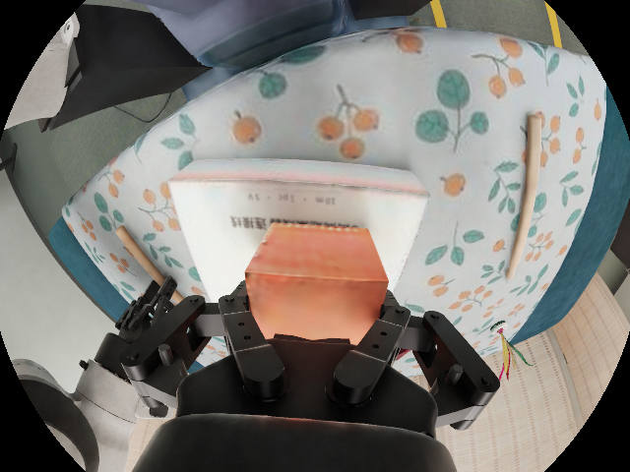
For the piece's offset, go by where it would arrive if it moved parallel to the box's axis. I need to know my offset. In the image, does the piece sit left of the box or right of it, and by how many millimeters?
Right of it, 21 mm
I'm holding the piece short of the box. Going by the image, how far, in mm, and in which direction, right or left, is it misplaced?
21 mm, right
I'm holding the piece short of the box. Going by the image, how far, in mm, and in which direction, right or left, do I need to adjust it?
21 mm, left
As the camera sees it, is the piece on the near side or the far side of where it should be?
the near side
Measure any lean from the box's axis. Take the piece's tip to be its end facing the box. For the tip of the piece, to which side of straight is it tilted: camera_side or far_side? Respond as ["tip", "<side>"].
["tip", "far_side"]
